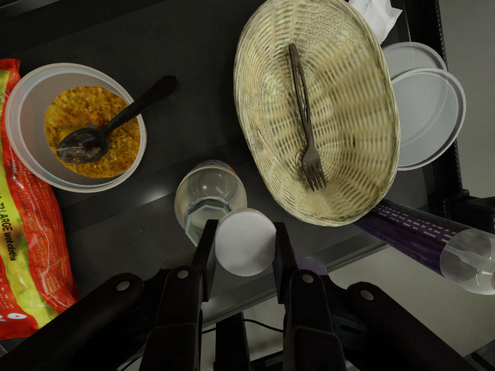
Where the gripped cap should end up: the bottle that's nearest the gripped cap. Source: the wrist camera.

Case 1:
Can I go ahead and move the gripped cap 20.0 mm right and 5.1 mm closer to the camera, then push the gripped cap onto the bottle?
Not yet. That move goes the wrong way. Tilt the gripped cap's back end 2.5 deg right and 13.3 deg farther from the camera, pivoting on its leading end. Move the gripped cap 20.0 mm left and 5.1 mm closer to the camera. Then push it straight on.
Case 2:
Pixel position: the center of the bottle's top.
[209, 227]
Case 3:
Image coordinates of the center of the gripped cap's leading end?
[244, 237]
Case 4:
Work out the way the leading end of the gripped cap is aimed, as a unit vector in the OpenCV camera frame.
[-0.07, 0.04, 1.00]
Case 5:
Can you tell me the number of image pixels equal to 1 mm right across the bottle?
1.7
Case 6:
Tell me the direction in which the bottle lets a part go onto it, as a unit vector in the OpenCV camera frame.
[-0.13, -0.19, 0.97]
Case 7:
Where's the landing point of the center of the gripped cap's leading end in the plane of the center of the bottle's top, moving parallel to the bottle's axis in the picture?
[243, 232]
